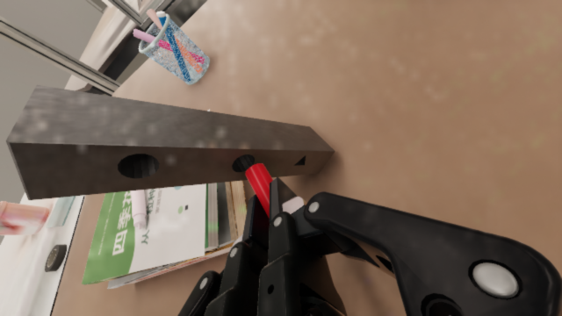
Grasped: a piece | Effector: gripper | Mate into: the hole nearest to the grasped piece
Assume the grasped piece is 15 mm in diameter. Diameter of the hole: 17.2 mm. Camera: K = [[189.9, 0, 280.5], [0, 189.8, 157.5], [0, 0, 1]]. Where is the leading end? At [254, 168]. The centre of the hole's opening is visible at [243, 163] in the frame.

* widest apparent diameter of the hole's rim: 25 px
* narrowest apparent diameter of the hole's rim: 15 px
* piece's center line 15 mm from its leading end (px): [263, 186]
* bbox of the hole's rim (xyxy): [232, 154, 254, 172]
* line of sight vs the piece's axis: 65 degrees
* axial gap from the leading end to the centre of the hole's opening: 6.5 mm
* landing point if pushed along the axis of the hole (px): [250, 162]

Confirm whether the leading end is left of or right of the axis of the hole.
right

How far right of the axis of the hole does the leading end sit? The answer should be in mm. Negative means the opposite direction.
4.6

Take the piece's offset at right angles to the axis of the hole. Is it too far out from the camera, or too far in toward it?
Too far out from the camera, 3.2 mm.

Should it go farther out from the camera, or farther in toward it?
Farther in toward the camera, 3.2 mm.

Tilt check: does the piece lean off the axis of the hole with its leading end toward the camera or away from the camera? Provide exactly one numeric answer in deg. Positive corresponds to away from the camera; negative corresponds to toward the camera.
-11

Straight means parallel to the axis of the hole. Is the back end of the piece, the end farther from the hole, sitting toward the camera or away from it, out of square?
Away from it
